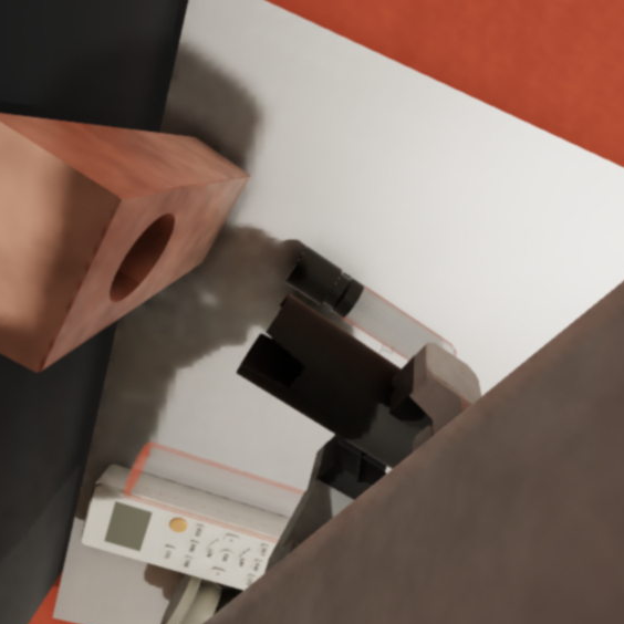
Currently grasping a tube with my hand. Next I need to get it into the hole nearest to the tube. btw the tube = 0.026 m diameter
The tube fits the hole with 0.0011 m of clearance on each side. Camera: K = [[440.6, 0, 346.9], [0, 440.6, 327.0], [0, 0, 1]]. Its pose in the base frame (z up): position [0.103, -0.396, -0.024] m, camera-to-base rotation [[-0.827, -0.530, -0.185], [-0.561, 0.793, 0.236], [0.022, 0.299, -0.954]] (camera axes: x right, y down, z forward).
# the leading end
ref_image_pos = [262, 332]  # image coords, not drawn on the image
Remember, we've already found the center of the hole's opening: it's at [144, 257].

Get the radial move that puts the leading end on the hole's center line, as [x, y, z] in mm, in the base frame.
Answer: [0.0, 1.0, -4.1]
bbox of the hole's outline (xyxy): [109, 213, 174, 301]

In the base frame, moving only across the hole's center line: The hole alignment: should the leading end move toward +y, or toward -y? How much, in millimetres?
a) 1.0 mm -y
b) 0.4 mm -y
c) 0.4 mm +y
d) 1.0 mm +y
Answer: d

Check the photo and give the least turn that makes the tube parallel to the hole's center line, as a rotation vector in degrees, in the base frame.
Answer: [0, 0, 1]
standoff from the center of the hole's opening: 37.1 mm

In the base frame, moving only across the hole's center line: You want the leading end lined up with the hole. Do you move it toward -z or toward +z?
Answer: -z
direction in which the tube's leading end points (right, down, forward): [-0.81, -0.55, -0.19]
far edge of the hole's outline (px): [155, 264]

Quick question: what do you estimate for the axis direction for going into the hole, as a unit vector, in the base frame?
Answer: [1.00, 0.00, 0.00]

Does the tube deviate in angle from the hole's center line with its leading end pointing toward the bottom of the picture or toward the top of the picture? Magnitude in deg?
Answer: 1.3° up

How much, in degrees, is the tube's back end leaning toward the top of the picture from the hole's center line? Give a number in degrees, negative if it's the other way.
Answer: -1.3

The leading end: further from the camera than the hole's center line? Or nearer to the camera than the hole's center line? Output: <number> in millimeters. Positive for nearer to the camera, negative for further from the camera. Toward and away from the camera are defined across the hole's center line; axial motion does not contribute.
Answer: 4.2

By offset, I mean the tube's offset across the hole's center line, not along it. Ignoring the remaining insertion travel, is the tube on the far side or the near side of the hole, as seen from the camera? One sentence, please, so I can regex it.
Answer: It is on the near side.
